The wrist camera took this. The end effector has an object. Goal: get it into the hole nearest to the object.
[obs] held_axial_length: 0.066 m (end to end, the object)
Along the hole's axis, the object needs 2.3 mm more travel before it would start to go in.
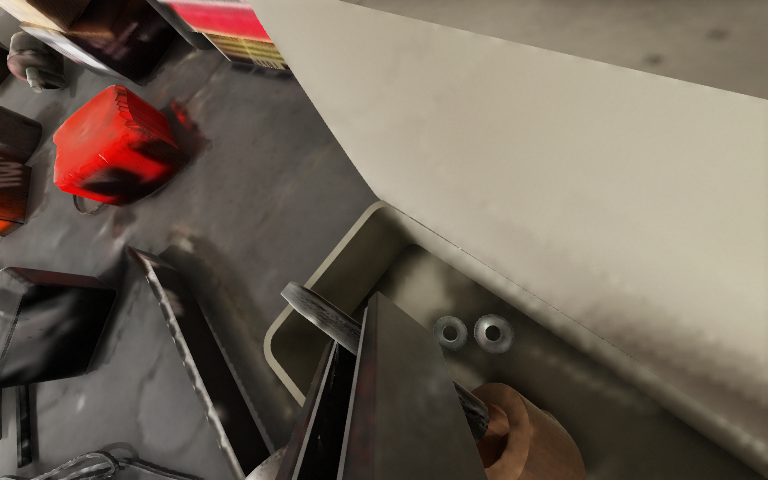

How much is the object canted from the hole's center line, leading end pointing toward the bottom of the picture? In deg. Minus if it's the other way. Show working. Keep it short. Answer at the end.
Leading end at x=471, y=422
50 mm back along its center line: x=336, y=322
If it were straight, that would be at x=335, y=323
The difference has a component of 0.6 px toward the top of the picture
At about 3.91 px/mm, that's 0.6 / 3.91 = 0.2 mm
Its tail end leans asin(0.2 / 50) = 0° that way
=> 0

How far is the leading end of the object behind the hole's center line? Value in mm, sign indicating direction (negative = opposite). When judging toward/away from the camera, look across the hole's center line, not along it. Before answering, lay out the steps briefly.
Leading end at x=471, y=422, hole at x=483, y=434
Gap along the axis ≈ 2.3 mm
Pushed straight in, it lands at x=477, y=427
Its miss has a component of 8.8 px away from the viewer
Scale that way ≈ 2.72 px/mm
Offset = 8.8 / 2.72 = 3.2 mm
=> 3.2
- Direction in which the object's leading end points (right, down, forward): [0.77, 0.62, 0.12]
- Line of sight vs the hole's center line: 48 deg
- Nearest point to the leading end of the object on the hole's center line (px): x=477, y=429
